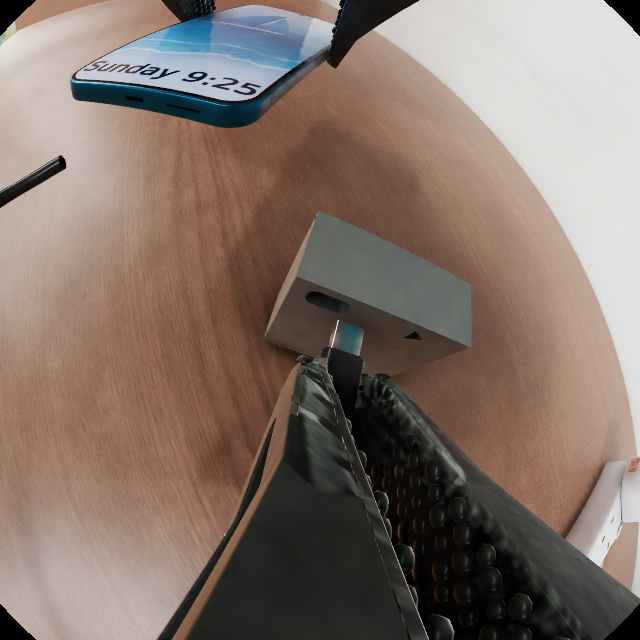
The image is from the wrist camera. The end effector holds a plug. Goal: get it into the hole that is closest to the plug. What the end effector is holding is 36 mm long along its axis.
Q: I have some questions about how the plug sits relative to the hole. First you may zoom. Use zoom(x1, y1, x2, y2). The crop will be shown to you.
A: zoom(280, 250, 420, 390)
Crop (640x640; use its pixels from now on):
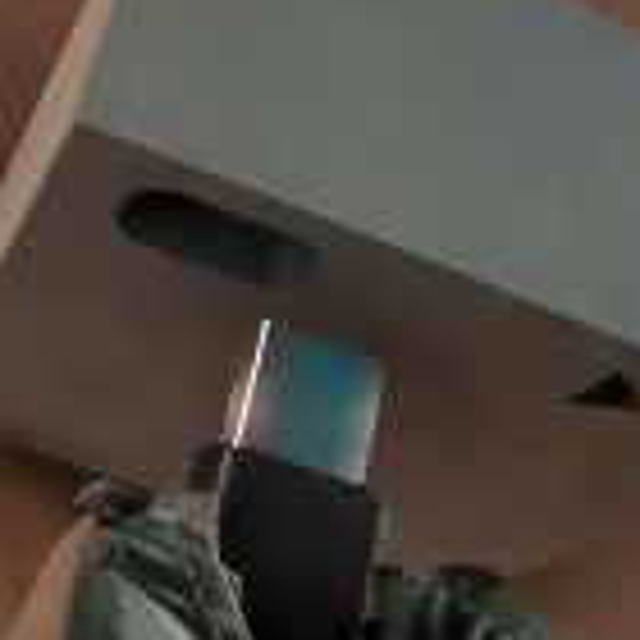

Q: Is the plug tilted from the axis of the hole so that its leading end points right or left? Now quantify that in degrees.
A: 0°

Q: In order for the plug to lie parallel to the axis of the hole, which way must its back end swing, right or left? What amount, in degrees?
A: 0°

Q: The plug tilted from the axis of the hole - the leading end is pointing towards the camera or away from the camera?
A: towards

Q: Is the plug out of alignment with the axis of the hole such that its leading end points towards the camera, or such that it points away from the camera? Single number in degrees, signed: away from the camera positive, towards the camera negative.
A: -2

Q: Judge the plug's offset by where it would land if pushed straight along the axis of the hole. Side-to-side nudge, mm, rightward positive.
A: -6.6 mm

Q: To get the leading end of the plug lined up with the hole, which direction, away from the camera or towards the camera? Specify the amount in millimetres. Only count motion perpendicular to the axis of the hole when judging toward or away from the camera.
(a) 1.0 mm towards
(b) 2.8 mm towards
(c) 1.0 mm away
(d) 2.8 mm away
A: b

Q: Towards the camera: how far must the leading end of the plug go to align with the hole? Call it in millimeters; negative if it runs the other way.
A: 2.8
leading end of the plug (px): (318, 344)
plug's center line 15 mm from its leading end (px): (259, 602)
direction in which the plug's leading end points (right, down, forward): [0.24, -0.89, 0.38]
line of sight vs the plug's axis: 67°
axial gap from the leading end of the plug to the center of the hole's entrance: 3.4 mm
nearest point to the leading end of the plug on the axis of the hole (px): (207, 295)
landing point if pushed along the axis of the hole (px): (329, 292)
